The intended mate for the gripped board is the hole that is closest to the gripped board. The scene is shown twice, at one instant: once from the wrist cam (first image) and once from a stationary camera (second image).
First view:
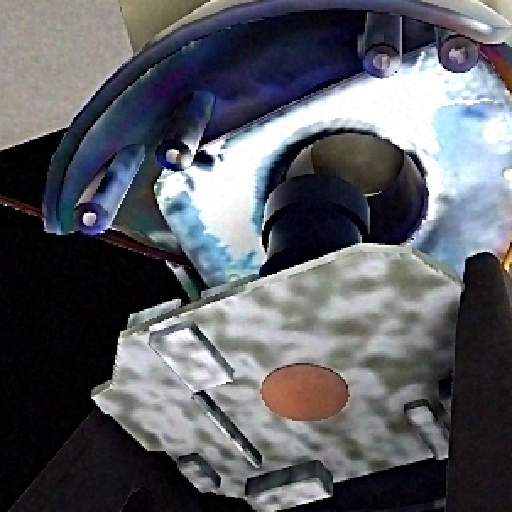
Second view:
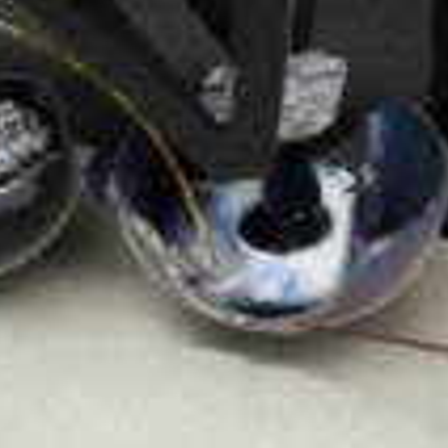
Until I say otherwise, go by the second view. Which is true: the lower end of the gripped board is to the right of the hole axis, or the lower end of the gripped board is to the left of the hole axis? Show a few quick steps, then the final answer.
Leading end at (293, 201), hole at (280, 224)
Gap along the axis ≈ 5.2 mm
Pushed straight in, it lands at (294, 216)
Its miss has a component of 15.3 px right
Scale that way ≈ 3.7 px/mm
Offset = 15.3 / 3.7 = 4.1 mm
Final answer: right
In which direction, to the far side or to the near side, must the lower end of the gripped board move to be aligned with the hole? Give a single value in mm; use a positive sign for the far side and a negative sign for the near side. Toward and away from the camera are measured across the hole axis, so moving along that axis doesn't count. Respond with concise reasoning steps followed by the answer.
The second view: leading end at (293, 201), hole at (280, 224)
The first view: leading end at (317, 211), hole at (353, 200)
Let g be the gap along the axis, d the offset away from the second view's camera, and s the offset to the right in the second view
s ≈ 4.1 mm
In the second view it looks 6.2 mm out along the axis: 0.78 g + 0.62 d - 0.01 s = 6.2
In the first view it looks -5.3 mm across the axis (right is positive): -0.73 d - 0.68 s = -5.3
Solving: g = 5.3 mm, d = 3.4 mm
Final answer: -3.4
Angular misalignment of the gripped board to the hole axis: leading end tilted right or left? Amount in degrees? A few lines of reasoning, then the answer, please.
Leading end at (293, 201)
10 mm back along its center line: (285, 170)
If it were straight, that would be at (291, 171)
The difference has a component of 5.8 px left
At about 3.81 px/mm, that's 5.8 / 3.81 = 1.5 mm
Its rear end leans asin(1.5 / 10) = 9° that way, so its leading end points right
Final answer: right, 9°
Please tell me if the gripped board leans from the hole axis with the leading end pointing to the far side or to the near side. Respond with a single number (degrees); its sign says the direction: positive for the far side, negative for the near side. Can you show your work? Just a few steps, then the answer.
If it were straight, the gripped board would be seen about 53° from end-on
It's seen about 59° from end-on
Its rear end leans 59 - 53 = 6° to the far side, so its leading end points to the near side
Final answer: -6
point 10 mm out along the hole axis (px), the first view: (350, 236)
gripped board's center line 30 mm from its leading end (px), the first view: (306, 370)
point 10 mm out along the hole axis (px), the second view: (277, 195)
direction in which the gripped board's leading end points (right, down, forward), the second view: [0.29, 0.87, 0.39]
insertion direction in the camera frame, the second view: [0.16, 0.86, 0.49]
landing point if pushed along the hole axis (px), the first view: (320, 193)
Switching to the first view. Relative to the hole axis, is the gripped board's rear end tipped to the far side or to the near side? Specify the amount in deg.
far side, 10°
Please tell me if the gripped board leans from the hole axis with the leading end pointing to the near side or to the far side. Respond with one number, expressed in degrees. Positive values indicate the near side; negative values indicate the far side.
10
